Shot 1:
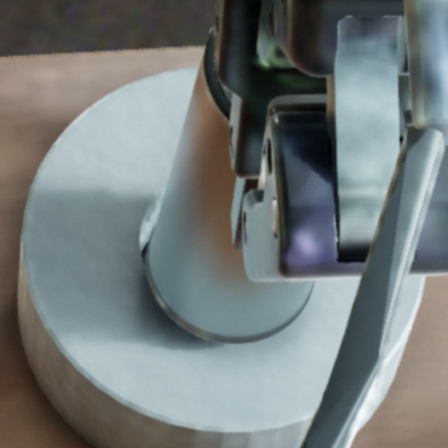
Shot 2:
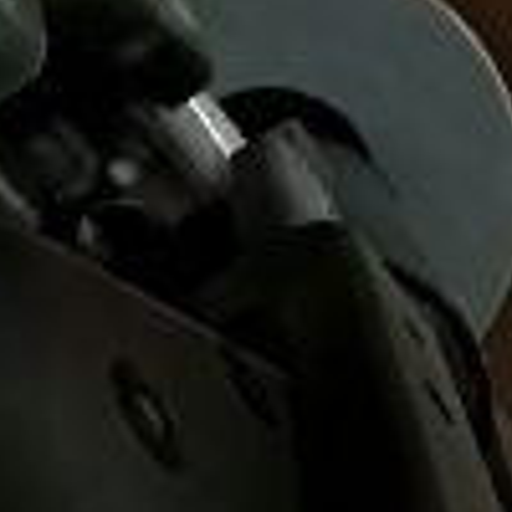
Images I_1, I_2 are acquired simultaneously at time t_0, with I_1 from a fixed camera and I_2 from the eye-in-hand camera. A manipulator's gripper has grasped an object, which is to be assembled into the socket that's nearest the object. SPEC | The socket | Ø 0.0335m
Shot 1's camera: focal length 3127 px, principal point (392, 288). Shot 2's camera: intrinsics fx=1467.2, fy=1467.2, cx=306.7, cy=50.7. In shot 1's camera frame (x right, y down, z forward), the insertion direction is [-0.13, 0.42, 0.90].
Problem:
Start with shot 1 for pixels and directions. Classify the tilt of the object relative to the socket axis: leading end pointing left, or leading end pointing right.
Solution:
left
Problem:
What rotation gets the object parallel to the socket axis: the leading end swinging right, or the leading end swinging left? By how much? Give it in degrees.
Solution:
right, 3.0 degrees
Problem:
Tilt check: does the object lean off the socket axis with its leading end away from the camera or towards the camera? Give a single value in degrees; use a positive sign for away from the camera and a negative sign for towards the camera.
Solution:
-0.8
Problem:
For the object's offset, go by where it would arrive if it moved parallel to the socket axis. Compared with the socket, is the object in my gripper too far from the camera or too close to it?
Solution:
It's too close to the camera.
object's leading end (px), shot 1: (230, 266)
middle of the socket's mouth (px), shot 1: (226, 242)
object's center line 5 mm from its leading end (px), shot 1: (234, 255)
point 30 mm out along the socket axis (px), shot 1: (240, 173)
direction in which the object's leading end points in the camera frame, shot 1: [-0.19, 0.42, 0.89]
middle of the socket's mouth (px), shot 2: (269, 196)
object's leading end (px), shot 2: (295, 241)
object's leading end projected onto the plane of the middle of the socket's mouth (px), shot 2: (295, 234)
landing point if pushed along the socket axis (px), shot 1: (228, 276)
